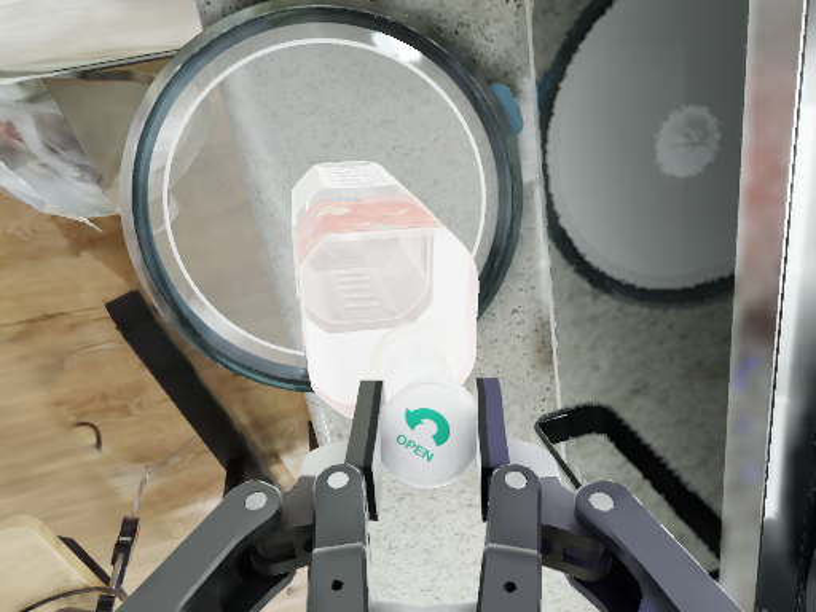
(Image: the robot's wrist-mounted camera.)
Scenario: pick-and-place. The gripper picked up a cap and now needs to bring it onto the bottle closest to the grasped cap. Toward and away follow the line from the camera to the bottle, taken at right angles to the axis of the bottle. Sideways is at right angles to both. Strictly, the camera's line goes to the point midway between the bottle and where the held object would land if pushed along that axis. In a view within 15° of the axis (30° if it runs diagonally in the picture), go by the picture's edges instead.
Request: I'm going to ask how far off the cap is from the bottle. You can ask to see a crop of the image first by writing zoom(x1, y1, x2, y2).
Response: zoom(310, 320, 500, 510)
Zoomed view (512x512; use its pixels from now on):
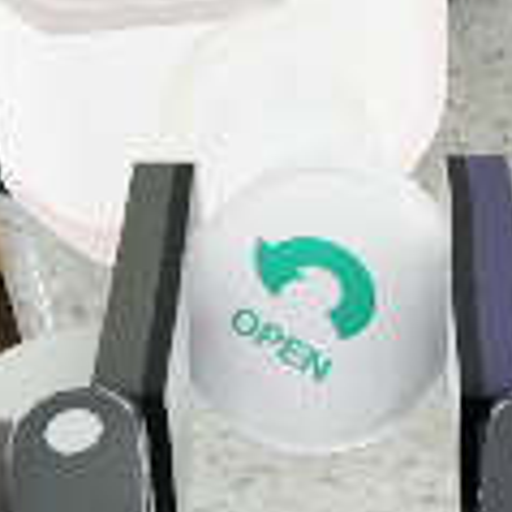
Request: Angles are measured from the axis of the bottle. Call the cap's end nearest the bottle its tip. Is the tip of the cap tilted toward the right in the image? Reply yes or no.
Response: yes
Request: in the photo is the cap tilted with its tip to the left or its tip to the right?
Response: right
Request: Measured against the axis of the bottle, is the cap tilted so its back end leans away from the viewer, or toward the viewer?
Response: Toward
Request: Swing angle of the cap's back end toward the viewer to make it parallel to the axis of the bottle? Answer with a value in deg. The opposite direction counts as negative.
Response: -30
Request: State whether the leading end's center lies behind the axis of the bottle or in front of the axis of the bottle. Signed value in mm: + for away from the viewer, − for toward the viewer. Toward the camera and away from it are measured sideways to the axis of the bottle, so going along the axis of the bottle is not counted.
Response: 2.9
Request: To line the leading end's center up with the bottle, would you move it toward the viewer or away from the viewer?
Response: Toward
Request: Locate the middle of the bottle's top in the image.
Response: [299, 194]
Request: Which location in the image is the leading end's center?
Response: [329, 285]
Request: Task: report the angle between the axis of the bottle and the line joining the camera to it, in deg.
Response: 32
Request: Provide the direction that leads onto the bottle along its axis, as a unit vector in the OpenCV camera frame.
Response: [-0.19, -0.35, 0.92]
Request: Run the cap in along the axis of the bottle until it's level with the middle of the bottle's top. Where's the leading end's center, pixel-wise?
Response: [300, 215]
